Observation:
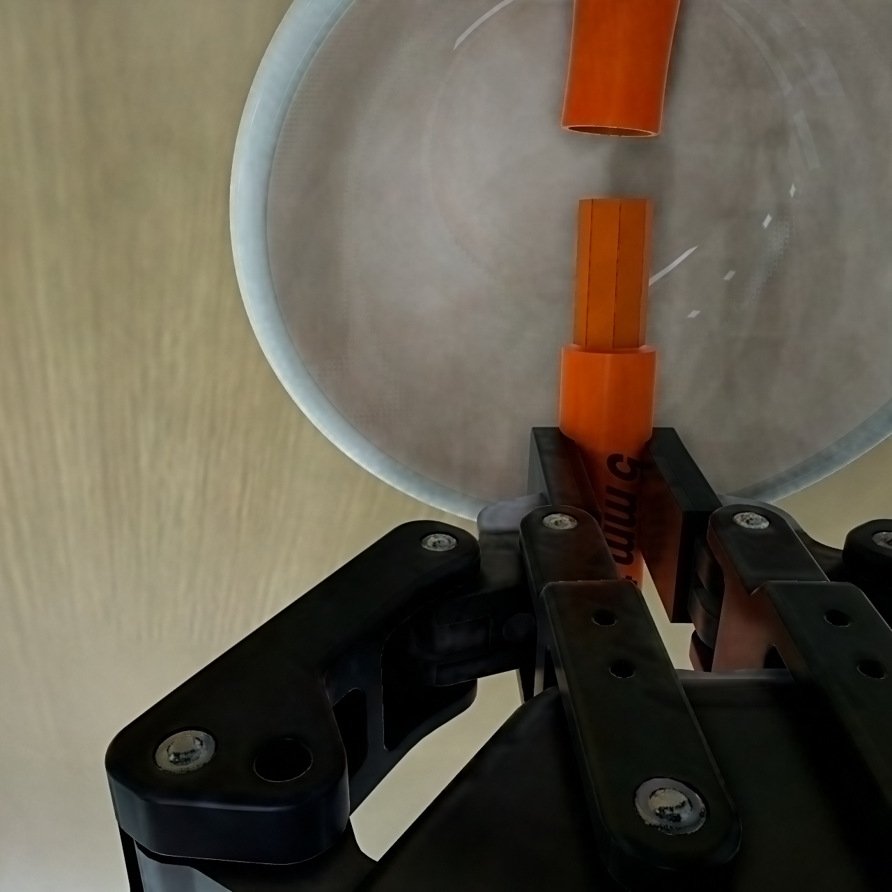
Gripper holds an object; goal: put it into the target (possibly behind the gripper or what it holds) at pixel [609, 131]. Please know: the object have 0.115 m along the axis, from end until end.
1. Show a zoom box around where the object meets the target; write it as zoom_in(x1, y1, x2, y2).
zoom_in(360, 60, 800, 500)
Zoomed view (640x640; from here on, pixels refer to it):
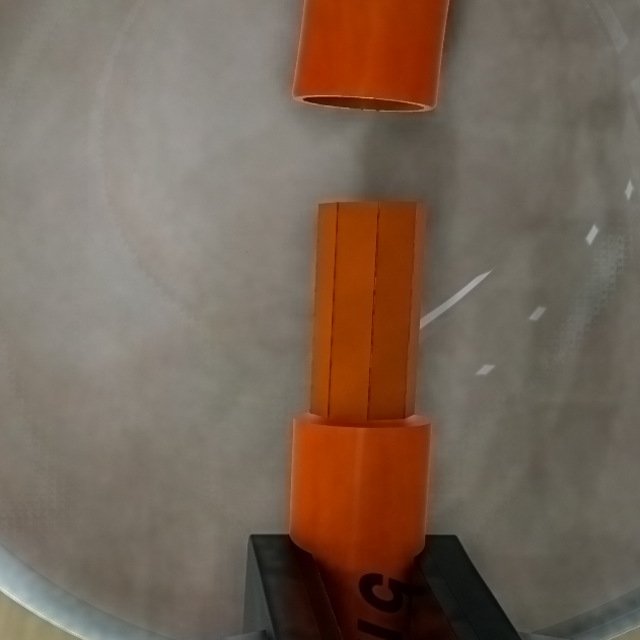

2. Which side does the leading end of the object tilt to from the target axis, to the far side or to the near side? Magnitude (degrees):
Far side, 1°

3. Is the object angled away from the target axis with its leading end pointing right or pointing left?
Left
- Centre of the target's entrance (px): [363, 103]
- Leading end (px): [372, 203]
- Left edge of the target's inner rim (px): [302, 99]
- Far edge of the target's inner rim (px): [362, 109]
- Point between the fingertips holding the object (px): [346, 601]
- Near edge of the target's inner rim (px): [363, 97]
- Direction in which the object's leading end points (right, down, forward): [0.00, -0.97, -0.24]
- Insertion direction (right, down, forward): [0.08, -0.96, -0.28]
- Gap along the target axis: 11.7 mm
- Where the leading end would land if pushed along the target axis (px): [385, 105]
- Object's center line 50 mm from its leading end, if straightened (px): [321, 583]
